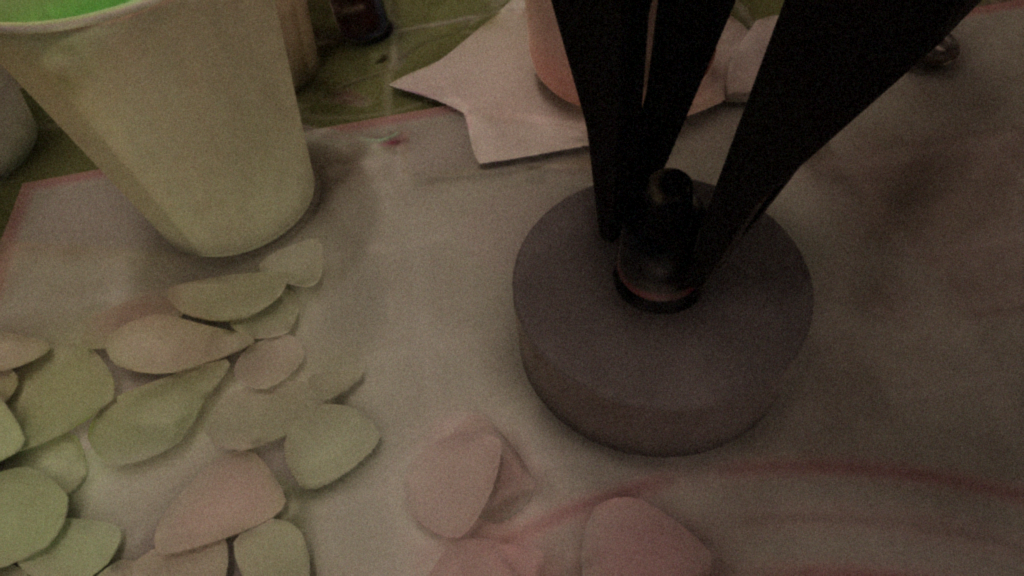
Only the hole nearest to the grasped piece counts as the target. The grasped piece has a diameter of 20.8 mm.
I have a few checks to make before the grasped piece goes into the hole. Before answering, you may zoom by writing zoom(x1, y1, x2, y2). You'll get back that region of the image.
zoom(580, 100, 810, 330)
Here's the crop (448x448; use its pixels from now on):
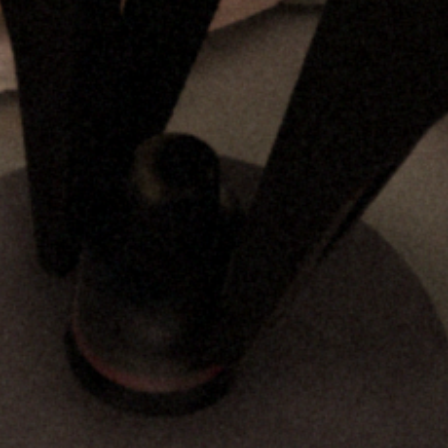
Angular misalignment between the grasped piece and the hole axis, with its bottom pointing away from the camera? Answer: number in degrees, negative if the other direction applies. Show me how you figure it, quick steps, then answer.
Bottom at (156, 324)
30 mm back along its center line: (175, 167)
If it were straight, that would be at (181, 151)
The difference has a component of 15.6 px towards the camera
At about 6.51 px/mm, that's 15.6 / 6.51 = 2.4 mm
Its upper end leans asin(2.4 / 30) = 5° that way, so its bottom points away from the camera
Final answer: 5
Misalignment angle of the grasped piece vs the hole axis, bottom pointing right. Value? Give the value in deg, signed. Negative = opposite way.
1
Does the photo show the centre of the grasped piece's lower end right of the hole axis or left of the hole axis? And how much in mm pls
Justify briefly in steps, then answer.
Bottom at (156, 324), hole at (154, 344)
Gap along the axis ≈ 3.6 mm
Pushed straight in, it lands at (153, 342)
Its miss has a component of 0.8 px left
Scale that way ≈ 7.97 px/mm
Offset = 0.8 / 7.97 = 0.1 mm
Final answer: left, 0.1 mm
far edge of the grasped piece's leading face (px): (165, 259)
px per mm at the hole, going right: 8.0
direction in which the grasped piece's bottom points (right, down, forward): [0.10, 0.54, 0.83]
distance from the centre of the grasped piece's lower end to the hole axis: 0.4 mm
